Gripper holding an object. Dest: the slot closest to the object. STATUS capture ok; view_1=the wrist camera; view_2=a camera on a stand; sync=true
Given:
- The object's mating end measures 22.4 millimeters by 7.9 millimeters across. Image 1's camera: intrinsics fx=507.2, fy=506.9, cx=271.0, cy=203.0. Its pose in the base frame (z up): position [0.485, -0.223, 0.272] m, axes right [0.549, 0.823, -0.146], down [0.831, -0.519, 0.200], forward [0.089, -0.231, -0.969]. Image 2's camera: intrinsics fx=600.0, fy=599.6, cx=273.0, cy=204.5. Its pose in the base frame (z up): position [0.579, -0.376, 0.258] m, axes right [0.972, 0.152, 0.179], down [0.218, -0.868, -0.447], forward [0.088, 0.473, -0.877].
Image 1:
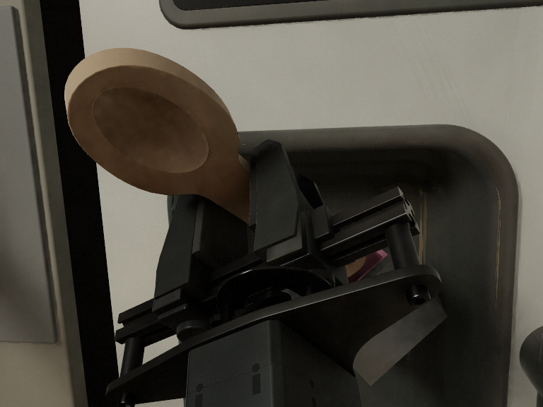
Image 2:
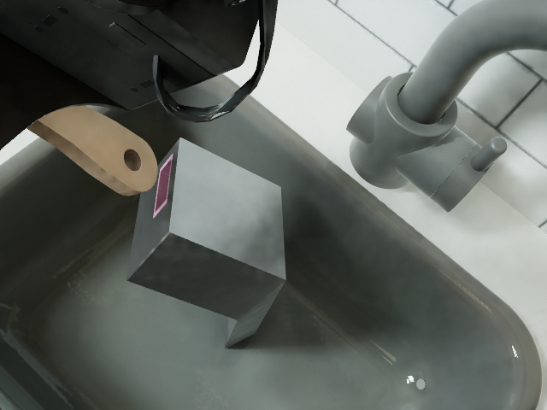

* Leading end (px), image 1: (349, 267)
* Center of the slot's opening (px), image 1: (358, 269)
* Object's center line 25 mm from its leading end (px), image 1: (325, 250)
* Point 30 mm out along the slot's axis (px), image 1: (326, 228)
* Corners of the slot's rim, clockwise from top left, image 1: (335, 281), (372, 248), (383, 257), (344, 291)
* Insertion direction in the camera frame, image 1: [0.56, 0.67, 0.49]
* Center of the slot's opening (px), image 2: (163, 184)
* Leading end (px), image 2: (150, 178)
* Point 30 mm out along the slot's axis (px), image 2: (93, 153)
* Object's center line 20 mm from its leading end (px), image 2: (112, 154)
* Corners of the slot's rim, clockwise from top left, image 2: (171, 158), (166, 199), (154, 213), (160, 171)
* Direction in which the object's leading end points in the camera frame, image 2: [0.54, 0.42, 0.73]
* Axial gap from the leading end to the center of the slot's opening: 7.1 mm
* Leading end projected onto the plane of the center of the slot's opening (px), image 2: (166, 185)
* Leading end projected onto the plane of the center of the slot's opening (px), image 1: (357, 276)
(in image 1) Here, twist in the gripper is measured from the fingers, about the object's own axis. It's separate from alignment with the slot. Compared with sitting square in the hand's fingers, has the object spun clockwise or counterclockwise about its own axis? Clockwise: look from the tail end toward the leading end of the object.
Counterclockwise
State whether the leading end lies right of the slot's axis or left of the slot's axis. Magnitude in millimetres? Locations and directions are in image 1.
2.8 mm left
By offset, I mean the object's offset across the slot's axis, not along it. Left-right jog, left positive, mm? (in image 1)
-2.8 mm
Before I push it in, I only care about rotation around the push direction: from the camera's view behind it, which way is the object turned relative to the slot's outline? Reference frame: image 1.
Clockwise
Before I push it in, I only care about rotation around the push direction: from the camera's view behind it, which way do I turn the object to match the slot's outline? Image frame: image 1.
Counterclockwise
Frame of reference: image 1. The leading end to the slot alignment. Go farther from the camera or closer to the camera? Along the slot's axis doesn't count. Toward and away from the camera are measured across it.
Farther
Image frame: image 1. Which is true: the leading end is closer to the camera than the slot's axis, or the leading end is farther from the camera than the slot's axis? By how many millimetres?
3.5 mm closer
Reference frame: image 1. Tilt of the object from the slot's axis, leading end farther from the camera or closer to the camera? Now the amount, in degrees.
20.8° farther
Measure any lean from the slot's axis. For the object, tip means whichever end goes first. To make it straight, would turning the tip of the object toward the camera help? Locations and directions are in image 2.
Yes
